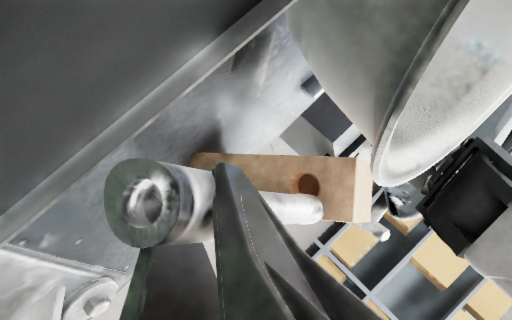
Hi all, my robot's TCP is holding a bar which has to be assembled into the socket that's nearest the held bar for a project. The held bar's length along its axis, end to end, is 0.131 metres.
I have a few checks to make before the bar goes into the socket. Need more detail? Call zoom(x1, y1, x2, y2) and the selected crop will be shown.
zoom(230, 170, 360, 300)
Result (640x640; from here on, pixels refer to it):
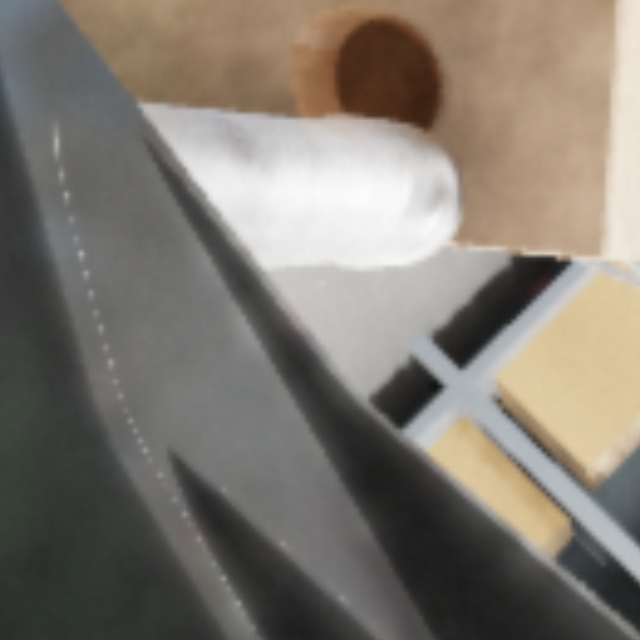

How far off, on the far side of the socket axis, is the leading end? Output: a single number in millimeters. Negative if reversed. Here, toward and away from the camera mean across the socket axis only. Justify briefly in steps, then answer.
Leading end at (390, 189), socket at (361, 82)
Gap along the axis ≈ 2.9 mm
Pushed straight in, it lands at (401, 189)
Its miss has a component of 47.9 px toward the camera
Scale that way ≈ 10.03 px/mm
Offset = 47.9 / 10.03 = 4.8 mm
So: -4.8

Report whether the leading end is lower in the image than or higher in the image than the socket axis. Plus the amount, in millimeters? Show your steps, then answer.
Leading end at (390, 189), socket at (361, 82)
Gap along the axis ≈ 2.9 mm
Pushed straight in, it lands at (401, 189)
Its miss has a component of 103.9 px down in the image
Scale that way ≈ 10.65 px/mm
Offset = 103.9 / 10.65 = 9.8 mm
So: Lower, 9.8 mm

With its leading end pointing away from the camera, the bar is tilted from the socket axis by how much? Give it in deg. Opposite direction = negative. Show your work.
If it were straight, the bar would be seen about 20° from end-on
It's seen about 15° from end-on
Its tail end leans 20 - 15 = 5° toward the camera, so its leading end points away from the camera
So: 5
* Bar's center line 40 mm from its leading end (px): (255, 183)
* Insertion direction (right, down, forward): [0.44, 0.10, 0.89]
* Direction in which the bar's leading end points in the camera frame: [0.36, 0.10, 0.93]
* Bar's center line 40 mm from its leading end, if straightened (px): (213, 185)
